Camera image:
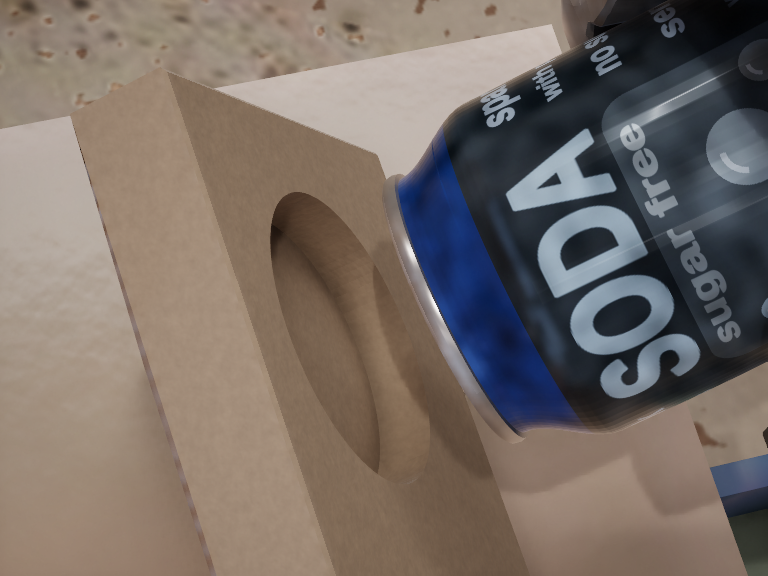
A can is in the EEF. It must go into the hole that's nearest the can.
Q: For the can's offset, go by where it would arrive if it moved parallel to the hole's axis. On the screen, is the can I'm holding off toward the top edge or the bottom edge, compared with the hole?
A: bottom
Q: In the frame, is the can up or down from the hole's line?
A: It's down from the line in the frame.
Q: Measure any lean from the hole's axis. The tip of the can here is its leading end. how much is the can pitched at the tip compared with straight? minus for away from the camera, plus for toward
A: +7°
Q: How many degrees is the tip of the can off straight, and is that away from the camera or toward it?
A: 7°, toward the camera
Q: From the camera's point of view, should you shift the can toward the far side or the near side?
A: The far side
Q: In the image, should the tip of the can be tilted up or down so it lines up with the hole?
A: up
